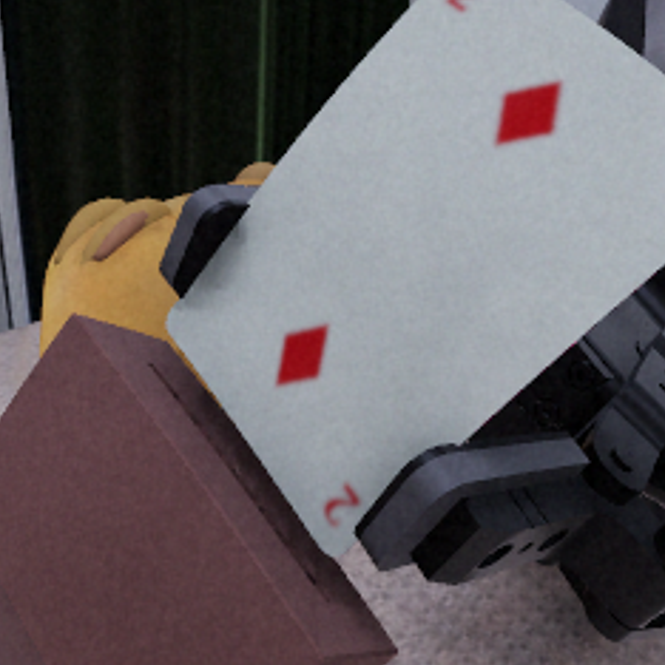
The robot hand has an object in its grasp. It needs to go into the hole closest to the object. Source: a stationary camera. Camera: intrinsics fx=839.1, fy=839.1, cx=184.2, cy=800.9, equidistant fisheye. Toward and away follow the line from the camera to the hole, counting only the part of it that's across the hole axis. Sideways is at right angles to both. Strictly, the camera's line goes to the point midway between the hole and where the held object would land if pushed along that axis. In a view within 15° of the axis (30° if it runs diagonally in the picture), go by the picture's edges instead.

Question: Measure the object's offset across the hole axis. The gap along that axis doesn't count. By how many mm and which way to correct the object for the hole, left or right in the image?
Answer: 3.3 mm right
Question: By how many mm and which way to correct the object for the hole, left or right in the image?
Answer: 3.3 mm right
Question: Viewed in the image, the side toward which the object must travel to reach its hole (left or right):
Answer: Right
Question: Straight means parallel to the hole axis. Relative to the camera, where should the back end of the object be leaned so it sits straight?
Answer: Away from the camera
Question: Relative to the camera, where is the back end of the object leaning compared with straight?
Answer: Toward the camera
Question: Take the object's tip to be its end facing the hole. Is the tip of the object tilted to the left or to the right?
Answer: The tip is tilted to the right.
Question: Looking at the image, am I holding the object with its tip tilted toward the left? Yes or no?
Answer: No
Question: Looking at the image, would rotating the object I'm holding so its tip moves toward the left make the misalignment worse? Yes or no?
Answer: No
